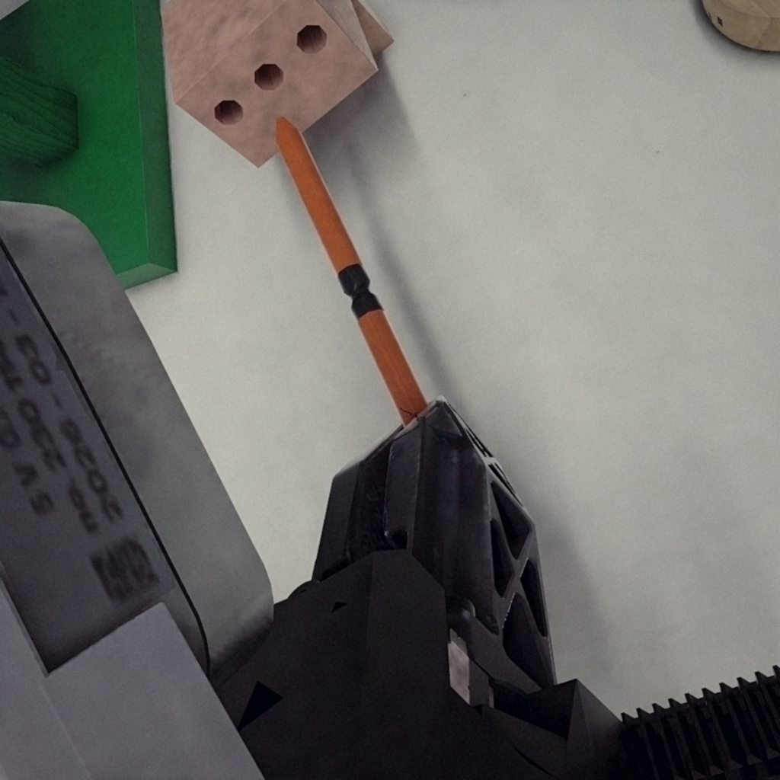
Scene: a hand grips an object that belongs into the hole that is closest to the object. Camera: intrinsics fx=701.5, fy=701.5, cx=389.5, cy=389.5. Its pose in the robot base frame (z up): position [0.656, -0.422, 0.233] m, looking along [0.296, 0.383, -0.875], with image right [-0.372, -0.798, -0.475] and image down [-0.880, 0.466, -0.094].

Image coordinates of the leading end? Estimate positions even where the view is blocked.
[280, 120]
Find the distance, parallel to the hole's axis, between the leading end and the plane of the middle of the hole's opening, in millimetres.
18.8 mm
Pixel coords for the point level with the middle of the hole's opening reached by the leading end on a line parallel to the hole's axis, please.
[268, 76]
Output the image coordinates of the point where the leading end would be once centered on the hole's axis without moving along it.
[280, 121]
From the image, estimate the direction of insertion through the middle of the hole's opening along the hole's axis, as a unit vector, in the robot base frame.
[0.97, 0.00, -0.24]
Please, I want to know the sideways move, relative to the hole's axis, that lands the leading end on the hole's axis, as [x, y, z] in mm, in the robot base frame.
[-0.1, 0.1, -0.2]
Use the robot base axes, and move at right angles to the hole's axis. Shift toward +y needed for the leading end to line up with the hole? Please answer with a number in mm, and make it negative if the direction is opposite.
0.1
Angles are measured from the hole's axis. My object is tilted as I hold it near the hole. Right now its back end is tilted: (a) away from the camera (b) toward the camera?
a
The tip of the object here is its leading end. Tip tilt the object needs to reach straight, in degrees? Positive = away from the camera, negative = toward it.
+11.4°
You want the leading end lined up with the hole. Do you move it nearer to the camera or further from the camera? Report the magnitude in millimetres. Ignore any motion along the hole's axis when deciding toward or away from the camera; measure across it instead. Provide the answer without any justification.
0.3 mm further
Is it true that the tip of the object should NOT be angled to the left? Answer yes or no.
yes
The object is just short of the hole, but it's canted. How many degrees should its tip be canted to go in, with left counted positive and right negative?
-8.2°
